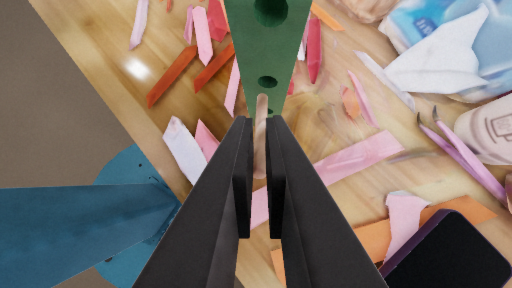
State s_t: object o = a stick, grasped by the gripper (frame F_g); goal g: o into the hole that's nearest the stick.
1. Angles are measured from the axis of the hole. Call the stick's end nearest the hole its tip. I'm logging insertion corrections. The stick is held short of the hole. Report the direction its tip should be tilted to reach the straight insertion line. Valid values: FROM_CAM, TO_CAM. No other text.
TO_CAM
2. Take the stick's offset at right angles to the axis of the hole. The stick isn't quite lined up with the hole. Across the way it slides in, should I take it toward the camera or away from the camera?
toward
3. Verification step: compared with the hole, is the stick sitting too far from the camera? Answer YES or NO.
YES
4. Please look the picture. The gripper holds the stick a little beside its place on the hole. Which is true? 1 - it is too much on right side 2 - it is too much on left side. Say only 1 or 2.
2
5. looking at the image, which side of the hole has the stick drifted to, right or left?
left
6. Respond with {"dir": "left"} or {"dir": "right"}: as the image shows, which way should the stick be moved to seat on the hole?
{"dir": "right"}
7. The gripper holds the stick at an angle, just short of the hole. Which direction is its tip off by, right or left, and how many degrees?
Left, 4 degrees
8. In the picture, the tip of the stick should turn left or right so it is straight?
right
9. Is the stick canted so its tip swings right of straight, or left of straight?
Left
